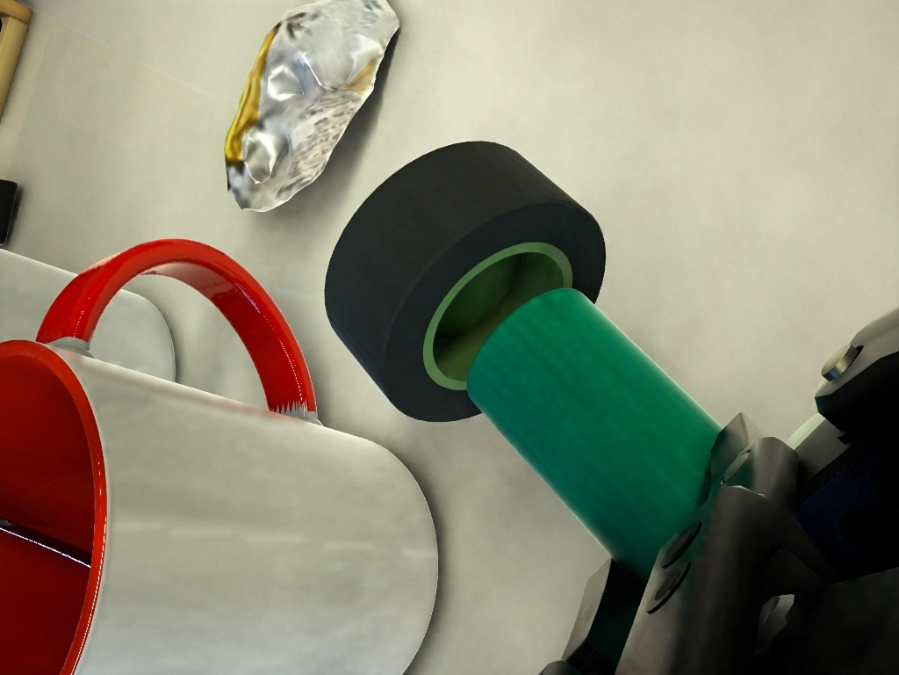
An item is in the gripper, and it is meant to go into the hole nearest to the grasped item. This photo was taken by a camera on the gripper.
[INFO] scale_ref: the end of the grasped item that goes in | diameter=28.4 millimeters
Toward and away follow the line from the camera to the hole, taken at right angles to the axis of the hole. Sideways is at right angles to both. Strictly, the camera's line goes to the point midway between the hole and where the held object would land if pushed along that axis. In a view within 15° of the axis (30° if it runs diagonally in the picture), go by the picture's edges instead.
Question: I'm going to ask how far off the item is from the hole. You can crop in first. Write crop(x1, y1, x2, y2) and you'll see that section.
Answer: crop(370, 130, 840, 600)
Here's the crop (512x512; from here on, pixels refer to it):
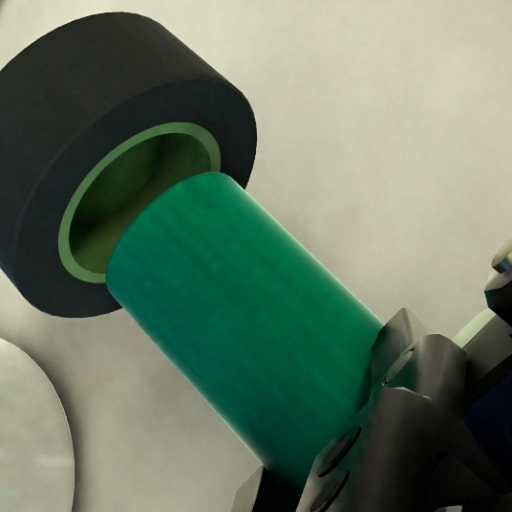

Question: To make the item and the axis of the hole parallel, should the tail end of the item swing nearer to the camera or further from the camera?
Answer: Nearer

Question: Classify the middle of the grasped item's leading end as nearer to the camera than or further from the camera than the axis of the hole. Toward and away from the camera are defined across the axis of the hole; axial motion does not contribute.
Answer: Further

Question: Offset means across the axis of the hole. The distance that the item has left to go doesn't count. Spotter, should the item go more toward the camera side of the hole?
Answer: Yes

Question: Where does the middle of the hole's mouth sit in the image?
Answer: [141, 205]

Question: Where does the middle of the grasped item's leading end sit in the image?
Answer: [169, 234]

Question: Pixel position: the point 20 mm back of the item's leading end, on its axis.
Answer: [246, 315]

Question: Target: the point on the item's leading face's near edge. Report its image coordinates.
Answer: [142, 206]

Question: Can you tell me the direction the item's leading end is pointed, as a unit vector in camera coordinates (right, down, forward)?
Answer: [-0.59, -0.65, 0.49]

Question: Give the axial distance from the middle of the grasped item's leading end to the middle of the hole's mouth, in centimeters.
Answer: 0.40 cm

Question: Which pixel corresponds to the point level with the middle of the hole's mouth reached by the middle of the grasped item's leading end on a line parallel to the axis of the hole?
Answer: [155, 220]

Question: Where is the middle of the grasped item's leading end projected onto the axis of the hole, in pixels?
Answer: [155, 219]
